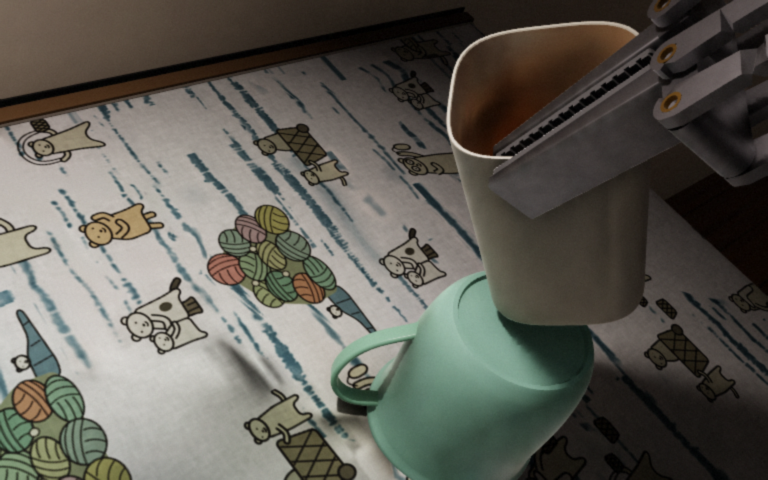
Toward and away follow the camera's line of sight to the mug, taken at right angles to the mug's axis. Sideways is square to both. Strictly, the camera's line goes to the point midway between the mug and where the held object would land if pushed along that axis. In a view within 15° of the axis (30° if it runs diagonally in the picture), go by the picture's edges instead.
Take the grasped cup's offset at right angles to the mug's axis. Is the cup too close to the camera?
No.
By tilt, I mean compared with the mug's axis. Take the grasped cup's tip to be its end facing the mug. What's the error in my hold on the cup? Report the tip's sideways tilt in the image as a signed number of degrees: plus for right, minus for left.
24°
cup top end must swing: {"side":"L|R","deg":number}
{"side":"R","deg":24}
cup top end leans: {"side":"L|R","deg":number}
{"side":"L","deg":24}
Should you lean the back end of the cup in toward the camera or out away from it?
away
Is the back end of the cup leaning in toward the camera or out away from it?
toward
